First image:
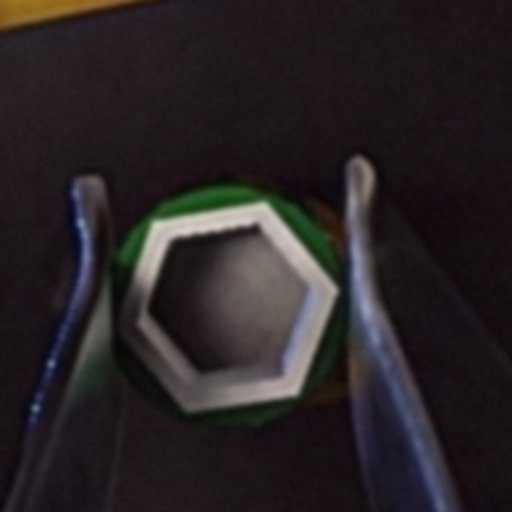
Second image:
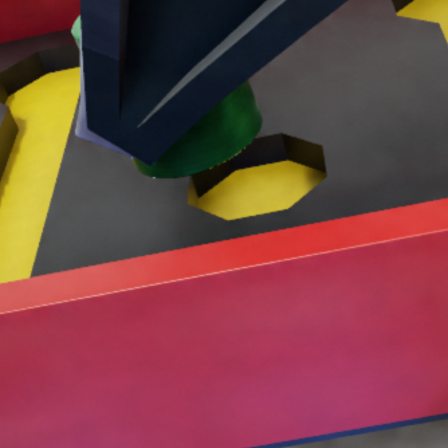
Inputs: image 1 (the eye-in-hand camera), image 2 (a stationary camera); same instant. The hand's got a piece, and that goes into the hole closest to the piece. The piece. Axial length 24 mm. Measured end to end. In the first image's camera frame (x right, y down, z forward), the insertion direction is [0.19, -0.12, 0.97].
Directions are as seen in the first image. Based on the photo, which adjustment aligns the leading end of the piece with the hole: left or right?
Right
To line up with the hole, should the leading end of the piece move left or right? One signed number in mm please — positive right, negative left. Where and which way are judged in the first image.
5.9
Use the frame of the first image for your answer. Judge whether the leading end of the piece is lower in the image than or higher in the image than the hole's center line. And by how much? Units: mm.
6.0 mm higher
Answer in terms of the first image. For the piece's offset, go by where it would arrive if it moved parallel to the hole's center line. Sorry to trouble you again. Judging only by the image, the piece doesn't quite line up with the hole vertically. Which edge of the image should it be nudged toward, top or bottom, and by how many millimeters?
Bottom, 6.0 mm
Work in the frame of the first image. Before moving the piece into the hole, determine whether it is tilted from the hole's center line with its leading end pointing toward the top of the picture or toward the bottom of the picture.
Down
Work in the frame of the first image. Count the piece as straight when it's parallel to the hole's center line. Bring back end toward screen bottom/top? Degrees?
Toward screen bottom, 6°
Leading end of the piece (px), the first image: (233, 277)
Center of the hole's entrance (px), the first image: (287, 307)
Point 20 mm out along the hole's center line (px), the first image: (284, 357)
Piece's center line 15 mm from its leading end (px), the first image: (229, 295)
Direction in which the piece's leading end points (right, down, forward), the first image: [0.16, -0.01, 0.99]
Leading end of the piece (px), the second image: (199, 140)
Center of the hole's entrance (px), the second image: (256, 174)
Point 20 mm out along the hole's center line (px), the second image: (228, 71)
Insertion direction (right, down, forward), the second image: [0.19, 0.75, 0.63]
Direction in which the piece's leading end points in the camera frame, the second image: [0.29, 0.76, 0.58]
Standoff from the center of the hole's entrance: 11.3 mm
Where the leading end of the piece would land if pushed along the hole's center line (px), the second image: (216, 196)
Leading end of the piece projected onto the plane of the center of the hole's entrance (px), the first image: (238, 255)
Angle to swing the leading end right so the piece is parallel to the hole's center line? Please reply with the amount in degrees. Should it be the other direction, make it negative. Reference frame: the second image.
-6
